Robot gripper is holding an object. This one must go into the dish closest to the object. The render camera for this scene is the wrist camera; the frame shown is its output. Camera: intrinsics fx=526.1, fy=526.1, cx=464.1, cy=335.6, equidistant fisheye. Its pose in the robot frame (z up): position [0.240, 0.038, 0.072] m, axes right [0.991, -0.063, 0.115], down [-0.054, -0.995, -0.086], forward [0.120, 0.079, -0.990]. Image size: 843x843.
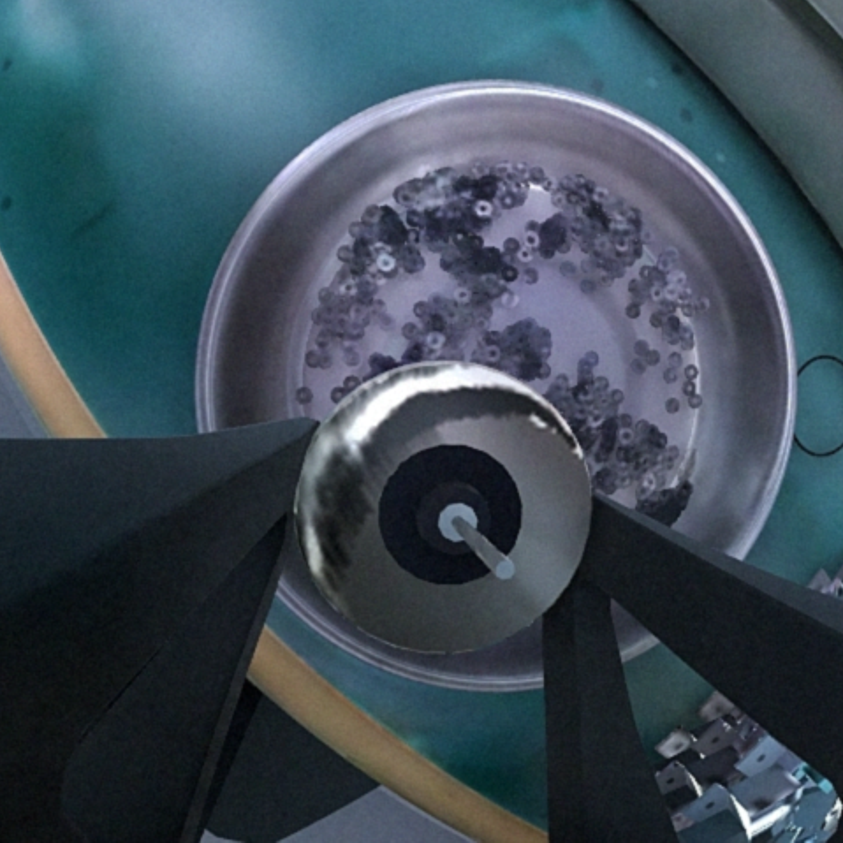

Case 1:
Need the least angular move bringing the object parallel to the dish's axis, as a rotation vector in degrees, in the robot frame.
[5, -4, 0]
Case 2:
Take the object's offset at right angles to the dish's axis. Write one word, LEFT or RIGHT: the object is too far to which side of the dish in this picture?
LEFT
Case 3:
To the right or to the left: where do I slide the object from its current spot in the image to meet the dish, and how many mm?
To the right, 19.7 mm
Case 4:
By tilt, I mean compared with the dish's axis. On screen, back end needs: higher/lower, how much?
Lower, 5°
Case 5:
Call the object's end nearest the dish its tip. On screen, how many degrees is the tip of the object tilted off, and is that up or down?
5°, down
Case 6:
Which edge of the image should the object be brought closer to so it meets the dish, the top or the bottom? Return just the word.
top
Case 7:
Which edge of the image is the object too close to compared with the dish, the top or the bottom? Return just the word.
bottom
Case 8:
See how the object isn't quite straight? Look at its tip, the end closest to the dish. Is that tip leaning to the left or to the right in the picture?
Left
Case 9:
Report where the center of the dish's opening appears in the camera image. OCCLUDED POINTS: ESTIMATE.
(535, 387)
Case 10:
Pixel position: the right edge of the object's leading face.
(583, 501)
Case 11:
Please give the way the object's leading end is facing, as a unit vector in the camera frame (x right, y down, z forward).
[-0.18, 0.18, 0.97]
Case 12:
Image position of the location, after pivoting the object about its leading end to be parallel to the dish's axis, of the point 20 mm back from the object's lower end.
(461, 558)
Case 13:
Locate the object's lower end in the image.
(445, 509)
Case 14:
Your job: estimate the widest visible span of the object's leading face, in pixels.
288
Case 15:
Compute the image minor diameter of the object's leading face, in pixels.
280
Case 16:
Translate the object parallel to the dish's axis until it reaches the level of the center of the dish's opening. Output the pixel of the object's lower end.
(432, 471)
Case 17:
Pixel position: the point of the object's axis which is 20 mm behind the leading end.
(474, 539)
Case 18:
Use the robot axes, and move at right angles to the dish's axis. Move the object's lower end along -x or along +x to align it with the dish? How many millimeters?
20.7 mm +x
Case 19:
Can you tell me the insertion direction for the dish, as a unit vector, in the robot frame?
[0.00, 0.00, -1.00]
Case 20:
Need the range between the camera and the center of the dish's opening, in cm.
10.2 cm
